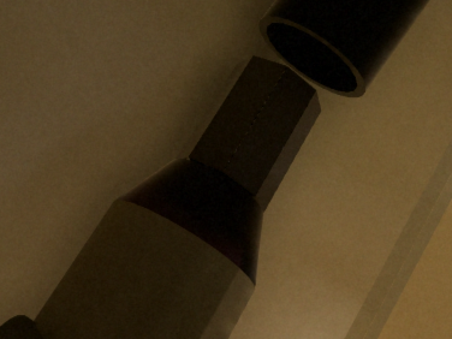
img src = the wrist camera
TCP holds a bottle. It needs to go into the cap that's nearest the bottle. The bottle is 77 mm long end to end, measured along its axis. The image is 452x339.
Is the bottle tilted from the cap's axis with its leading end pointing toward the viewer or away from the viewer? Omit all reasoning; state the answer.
Away
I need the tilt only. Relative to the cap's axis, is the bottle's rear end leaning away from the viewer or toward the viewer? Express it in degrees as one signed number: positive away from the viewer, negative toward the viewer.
-11
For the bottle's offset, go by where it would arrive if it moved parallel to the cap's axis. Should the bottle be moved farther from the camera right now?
No
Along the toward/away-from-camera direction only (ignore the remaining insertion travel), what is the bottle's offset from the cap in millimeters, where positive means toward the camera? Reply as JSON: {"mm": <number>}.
{"mm": -4.7}
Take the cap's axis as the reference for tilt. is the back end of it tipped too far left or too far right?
right
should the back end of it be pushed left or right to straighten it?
left
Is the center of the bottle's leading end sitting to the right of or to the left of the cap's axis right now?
Left
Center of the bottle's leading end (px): (278, 87)
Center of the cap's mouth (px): (310, 58)
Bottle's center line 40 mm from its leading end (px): (154, 293)
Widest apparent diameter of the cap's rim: 107 px
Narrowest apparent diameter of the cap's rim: 37 px
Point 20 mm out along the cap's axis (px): (240, 154)
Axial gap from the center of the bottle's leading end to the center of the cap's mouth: 6.0 mm
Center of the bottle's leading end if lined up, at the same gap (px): (290, 86)
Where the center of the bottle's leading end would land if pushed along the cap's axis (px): (298, 60)
